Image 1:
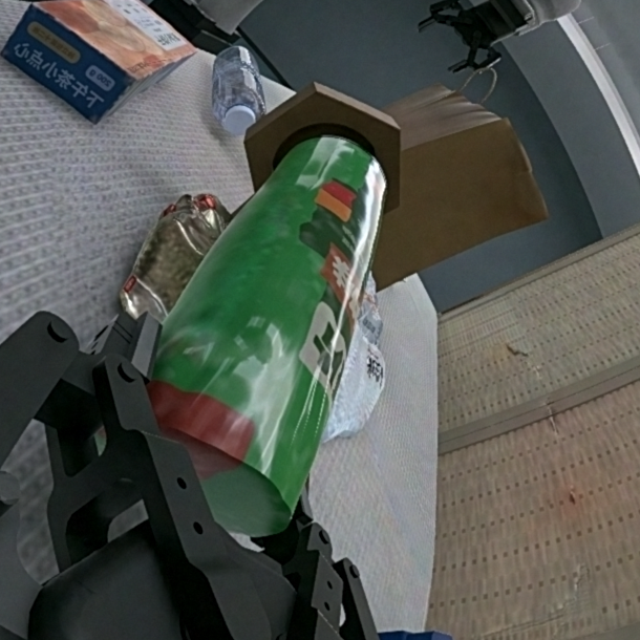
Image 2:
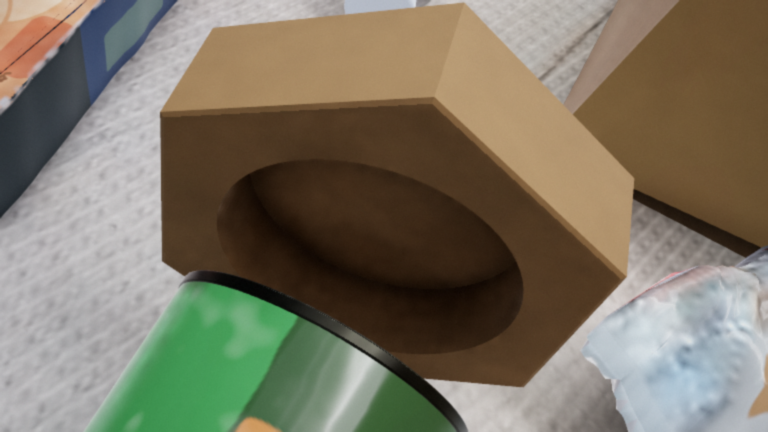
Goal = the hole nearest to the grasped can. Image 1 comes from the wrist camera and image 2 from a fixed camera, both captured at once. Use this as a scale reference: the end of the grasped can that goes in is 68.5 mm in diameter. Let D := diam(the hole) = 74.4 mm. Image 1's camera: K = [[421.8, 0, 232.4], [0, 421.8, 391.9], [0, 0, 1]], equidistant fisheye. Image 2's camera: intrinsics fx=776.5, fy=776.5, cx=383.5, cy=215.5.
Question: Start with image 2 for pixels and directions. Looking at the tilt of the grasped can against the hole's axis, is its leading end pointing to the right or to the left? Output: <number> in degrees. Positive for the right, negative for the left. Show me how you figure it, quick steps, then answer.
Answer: Leading end at (322, 363)
10 mm back along its center line: (298, 405)
If it were straight, that would be at (308, 406)
The difference has a component of 9.3 px to the left
At about 4.84 px/mm, that's 9.3 / 4.84 = 1.9 mm
Its tail end leans asin(1.9 / 10) = 11° that way, so its leading end points to the right
Answer: 11
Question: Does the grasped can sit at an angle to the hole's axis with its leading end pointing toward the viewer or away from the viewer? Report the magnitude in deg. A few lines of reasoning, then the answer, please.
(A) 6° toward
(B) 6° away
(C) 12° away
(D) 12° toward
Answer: Leading end at (322, 363)
10 mm back along its center line: (298, 405)
If it were straight, that would be at (308, 406)
The difference has a component of 4.0 px away from the viewer
At about 1.91 px/mm, that's 4.0 / 1.91 = 2.1 mm
Its tail end leans asin(2.1 / 10) = 12° that way, so its leading end points toward the viewer
Answer: D
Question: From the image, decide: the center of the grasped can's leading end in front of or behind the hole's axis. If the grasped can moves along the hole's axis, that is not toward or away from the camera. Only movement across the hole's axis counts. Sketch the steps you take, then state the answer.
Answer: Image 2: leading end at (322, 363), hole at (365, 270)
Image 1: leading end at (331, 186), hole at (326, 173)
Let g be the gap along the axis, d the offset away from image 2's camera, and s the offset to the right in image 2
s ≈ -2.4 mm
In image 2 it looks 21.8 mm out along the axis: 0.84 g + 0.55 d = 21.8
In image 1 it looks 1.1 mm across the axis (right is positive): -0.9 d + 0.43 s = 1.1
Solving: g = 27.5 mm, d = -2.4 mm
Answer: in front
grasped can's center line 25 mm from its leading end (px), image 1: (323, 203)
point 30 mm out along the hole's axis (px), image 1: (331, 193)
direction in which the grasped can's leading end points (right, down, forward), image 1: [0.37, -0.76, 0.53]
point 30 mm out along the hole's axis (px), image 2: (328, 382)
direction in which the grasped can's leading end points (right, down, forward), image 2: [0.46, -0.78, 0.42]
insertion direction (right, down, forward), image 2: [0.25, -0.76, 0.61]
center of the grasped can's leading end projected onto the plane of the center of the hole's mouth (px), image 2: (357, 261)
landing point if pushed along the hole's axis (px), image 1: (327, 169)
